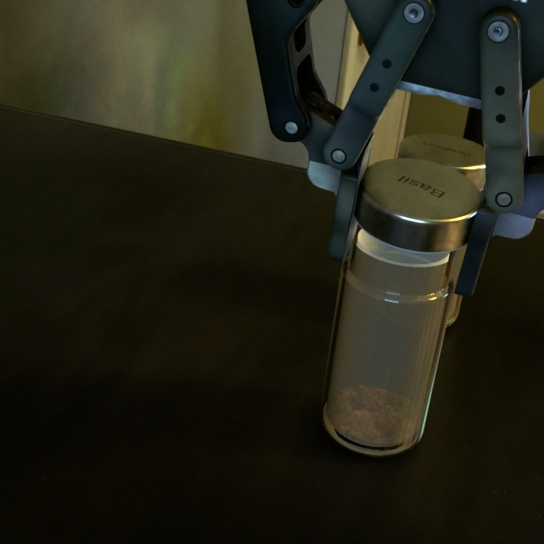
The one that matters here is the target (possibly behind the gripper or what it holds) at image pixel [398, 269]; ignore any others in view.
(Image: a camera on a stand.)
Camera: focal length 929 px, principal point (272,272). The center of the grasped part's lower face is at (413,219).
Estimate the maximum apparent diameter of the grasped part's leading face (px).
123

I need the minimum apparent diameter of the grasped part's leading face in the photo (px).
62

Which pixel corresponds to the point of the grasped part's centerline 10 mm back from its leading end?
(419,196)

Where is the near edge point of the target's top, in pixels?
(393,296)

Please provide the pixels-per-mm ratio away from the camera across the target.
1.2

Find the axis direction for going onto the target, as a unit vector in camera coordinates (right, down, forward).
[-0.09, 0.87, 0.48]

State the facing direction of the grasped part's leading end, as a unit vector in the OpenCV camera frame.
[-0.10, 0.81, 0.58]

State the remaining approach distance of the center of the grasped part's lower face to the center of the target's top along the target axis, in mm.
26.2 mm

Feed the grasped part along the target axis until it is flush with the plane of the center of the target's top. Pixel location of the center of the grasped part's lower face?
(402,282)

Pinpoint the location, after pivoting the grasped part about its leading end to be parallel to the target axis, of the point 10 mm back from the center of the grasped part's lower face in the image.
(418,194)

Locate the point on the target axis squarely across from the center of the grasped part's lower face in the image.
(410,208)

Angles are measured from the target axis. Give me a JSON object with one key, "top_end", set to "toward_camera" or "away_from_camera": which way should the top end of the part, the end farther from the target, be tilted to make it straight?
{"top_end": "away_from_camera"}

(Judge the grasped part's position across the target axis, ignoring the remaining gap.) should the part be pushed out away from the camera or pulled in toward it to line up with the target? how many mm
pushed out away from the camera, 9.8 mm

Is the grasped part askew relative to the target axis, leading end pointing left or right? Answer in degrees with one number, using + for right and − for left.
-2

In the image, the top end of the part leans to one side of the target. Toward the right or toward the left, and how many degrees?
Toward the right, 2°
